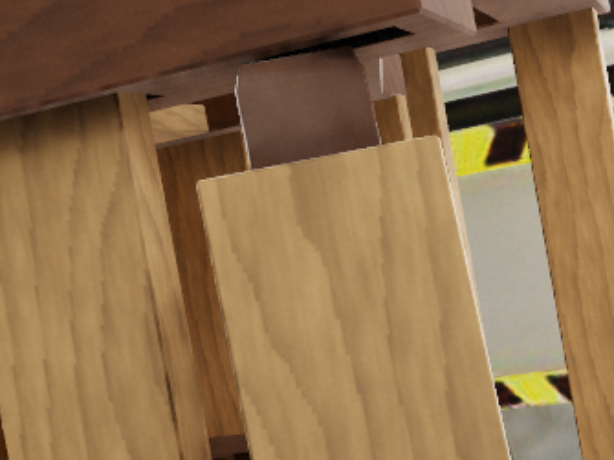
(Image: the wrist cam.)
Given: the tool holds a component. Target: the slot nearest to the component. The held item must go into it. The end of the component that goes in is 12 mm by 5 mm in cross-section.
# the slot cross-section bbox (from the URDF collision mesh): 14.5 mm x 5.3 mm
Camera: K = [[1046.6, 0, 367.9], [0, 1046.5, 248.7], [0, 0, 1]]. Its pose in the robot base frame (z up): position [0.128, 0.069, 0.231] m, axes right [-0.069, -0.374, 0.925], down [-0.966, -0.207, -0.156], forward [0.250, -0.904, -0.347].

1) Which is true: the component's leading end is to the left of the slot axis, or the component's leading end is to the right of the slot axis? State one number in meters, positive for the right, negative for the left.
-0.003
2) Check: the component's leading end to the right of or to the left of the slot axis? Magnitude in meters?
left, 0.003 m
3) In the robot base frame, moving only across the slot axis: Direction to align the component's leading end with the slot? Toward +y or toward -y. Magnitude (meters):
-y, 0.004 m
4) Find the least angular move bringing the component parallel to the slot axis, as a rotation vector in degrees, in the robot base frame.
[1, -4, 5]
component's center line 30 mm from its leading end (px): (361, 377)
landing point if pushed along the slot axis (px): (292, 48)
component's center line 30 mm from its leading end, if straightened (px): (350, 376)
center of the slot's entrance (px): (328, 48)
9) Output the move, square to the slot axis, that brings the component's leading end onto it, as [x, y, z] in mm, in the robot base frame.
[1.3, -4.2, 1.8]
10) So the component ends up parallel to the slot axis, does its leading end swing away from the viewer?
no
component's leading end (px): (294, 59)
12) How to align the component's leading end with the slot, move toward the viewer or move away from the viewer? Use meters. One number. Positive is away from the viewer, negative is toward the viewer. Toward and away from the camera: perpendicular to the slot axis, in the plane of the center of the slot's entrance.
0.003
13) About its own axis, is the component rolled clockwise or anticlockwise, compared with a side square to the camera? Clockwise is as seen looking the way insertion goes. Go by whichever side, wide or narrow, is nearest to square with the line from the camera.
clockwise
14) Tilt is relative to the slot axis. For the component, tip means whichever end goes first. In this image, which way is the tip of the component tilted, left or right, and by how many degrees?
Left, 2 degrees
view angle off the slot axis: 80°
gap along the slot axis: 0.001 m
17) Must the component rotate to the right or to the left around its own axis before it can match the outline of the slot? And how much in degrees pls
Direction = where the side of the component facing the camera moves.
left, 26°
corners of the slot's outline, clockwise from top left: (248, 62), (389, 28), (408, 35), (273, 67)
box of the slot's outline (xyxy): [248, 28, 408, 67]
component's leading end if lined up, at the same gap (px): (330, 59)
